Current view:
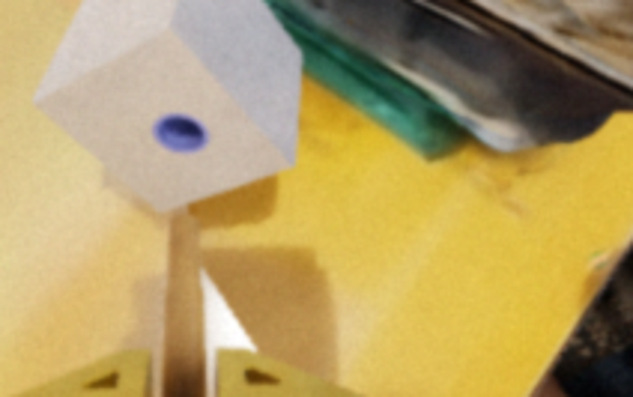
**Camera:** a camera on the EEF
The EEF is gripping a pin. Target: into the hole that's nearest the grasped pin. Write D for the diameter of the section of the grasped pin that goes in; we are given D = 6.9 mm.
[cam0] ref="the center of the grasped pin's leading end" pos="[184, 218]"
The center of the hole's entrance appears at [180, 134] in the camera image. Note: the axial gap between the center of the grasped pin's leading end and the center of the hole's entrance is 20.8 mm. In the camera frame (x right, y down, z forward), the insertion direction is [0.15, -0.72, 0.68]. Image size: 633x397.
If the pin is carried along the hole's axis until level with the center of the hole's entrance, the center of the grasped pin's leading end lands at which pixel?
[201, 137]
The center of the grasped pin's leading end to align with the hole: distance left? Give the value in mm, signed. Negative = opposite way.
4.3
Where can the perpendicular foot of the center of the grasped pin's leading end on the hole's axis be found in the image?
[160, 214]
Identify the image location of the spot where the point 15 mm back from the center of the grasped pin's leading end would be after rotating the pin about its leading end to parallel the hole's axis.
[168, 291]
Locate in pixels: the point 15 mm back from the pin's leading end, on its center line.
[184, 299]
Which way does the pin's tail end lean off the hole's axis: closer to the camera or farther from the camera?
Farther
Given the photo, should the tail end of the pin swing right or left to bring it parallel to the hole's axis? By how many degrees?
11.2 degrees left
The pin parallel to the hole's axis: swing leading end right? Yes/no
Yes
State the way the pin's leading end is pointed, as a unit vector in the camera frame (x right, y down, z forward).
[-0.02, -0.84, 0.55]
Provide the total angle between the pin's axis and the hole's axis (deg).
14.0
